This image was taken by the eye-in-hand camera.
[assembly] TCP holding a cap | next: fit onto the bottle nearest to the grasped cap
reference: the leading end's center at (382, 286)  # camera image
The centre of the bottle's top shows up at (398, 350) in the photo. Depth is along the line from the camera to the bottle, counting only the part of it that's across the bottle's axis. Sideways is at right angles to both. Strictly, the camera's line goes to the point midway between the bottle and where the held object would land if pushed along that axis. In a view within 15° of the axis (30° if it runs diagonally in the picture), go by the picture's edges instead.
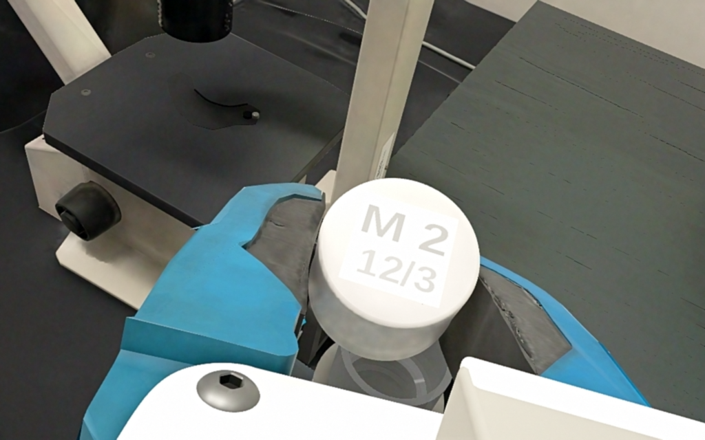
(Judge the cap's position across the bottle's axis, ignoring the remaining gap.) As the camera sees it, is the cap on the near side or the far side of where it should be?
the far side
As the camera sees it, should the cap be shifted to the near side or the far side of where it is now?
the near side
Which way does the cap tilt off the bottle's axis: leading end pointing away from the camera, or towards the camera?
away
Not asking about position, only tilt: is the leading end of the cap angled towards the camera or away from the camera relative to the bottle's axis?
away
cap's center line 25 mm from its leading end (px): (399, 250)
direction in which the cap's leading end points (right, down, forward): [-0.12, 0.45, 0.89]
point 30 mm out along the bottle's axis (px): (426, 292)
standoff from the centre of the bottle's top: 21 mm
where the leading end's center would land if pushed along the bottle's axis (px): (367, 326)
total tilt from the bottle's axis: 16.0°
